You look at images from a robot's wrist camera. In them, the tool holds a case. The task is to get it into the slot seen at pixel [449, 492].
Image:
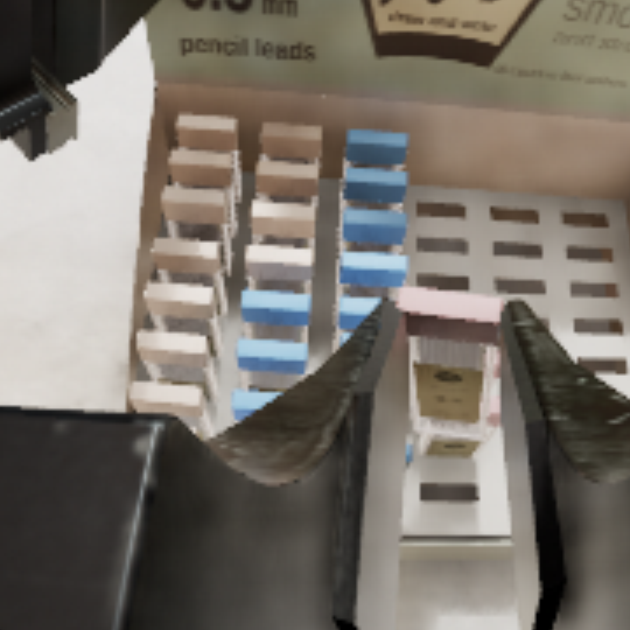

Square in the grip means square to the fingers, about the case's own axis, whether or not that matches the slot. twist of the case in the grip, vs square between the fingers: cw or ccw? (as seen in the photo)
cw

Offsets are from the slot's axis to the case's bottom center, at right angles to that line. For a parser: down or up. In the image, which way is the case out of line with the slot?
up

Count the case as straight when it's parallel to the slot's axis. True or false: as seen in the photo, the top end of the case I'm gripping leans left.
True

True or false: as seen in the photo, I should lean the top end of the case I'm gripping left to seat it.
False

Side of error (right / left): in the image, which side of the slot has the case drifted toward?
Left

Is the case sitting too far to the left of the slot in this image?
Yes

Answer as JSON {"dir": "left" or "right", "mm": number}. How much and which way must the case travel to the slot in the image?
{"dir": "right", "mm": 6.5}

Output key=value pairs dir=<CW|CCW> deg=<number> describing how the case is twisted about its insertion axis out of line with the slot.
dir=CW deg=9.4

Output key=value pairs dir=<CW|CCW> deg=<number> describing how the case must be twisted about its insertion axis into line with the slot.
dir=CCW deg=9.4

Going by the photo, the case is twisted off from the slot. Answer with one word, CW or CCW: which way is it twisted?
CW
